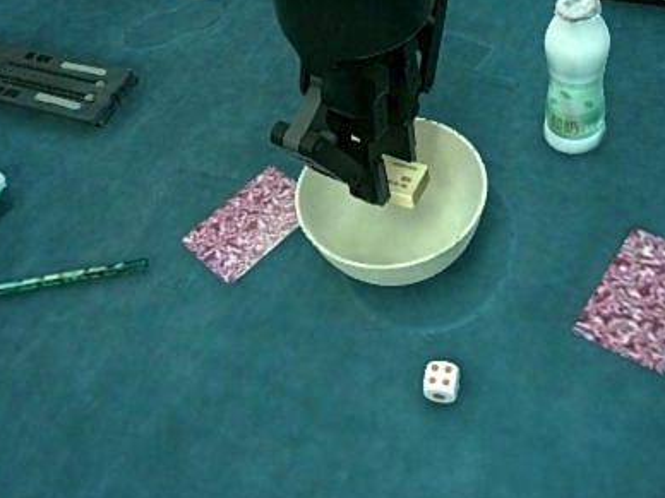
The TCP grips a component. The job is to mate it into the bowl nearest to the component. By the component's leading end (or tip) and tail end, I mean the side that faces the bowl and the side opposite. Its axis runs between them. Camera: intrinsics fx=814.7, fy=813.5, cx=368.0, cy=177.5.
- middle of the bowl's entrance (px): [389, 186]
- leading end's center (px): [390, 185]
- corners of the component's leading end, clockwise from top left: [368, 162], [431, 179], [414, 211], [349, 192]
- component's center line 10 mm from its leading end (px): [387, 175]
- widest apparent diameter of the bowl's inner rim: 185 px
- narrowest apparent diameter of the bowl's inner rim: 143 px
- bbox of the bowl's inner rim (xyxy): [298, 118, 482, 264]
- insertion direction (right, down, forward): [0.15, 0.63, 0.76]
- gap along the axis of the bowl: 2.2 mm
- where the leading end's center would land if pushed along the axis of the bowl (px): [390, 188]
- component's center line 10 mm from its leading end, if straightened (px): [388, 175]

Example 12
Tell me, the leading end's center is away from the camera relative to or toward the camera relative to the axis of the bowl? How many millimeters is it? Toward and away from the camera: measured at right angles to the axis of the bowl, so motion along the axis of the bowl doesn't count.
toward, 1.5 mm

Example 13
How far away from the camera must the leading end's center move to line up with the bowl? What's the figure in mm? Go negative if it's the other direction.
+1.5

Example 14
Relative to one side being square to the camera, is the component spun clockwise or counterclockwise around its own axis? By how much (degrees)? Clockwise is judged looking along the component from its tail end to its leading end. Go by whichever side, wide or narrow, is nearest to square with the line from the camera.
clockwise, 35°
